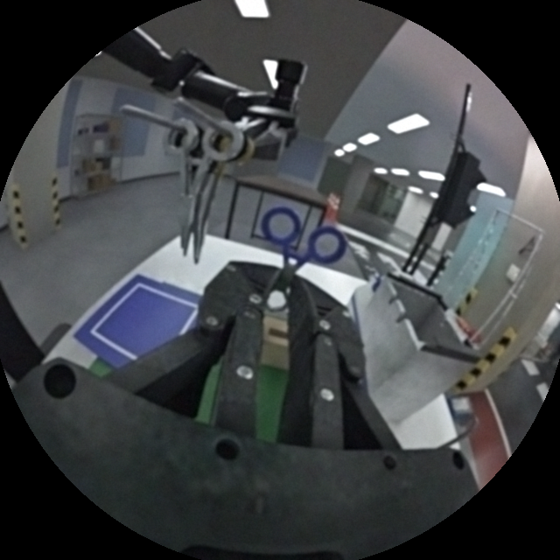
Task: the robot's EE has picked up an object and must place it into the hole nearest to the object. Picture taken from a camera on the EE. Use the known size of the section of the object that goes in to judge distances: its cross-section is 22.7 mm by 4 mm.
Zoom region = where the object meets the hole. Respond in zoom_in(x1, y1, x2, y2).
zoom_in(180, 210, 370, 400)
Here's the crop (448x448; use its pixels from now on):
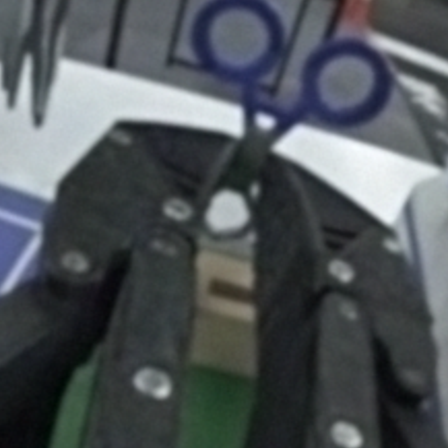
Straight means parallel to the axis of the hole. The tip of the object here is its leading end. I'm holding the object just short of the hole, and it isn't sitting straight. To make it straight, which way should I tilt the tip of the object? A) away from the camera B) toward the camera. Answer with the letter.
A
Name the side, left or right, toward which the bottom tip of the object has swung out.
left
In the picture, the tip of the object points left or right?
left
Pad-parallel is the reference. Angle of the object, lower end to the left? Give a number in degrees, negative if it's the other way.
-1
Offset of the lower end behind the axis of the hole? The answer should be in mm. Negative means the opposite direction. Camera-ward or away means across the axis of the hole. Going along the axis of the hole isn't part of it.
7.6
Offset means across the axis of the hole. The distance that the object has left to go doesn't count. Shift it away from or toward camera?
Toward
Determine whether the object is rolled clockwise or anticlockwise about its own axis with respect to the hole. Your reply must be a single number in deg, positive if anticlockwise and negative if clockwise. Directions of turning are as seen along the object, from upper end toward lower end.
0
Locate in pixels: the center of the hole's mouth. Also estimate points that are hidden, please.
(246, 295)
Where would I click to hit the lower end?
(213, 238)
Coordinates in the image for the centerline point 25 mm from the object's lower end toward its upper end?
(238, 181)
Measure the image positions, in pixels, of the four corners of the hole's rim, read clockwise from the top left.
(211, 276), (283, 296), (282, 313), (207, 294)
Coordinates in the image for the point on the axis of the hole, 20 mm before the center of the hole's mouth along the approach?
(262, 256)
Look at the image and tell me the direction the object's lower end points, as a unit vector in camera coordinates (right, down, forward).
[-0.36, 0.81, 0.46]
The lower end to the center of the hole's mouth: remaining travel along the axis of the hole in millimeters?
13.5 mm
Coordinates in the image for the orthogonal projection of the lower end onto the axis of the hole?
(257, 270)
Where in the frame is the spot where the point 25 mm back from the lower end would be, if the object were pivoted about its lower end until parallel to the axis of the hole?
(231, 181)
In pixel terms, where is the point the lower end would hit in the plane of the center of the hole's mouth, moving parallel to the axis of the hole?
(204, 264)
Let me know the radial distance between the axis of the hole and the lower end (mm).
19.6
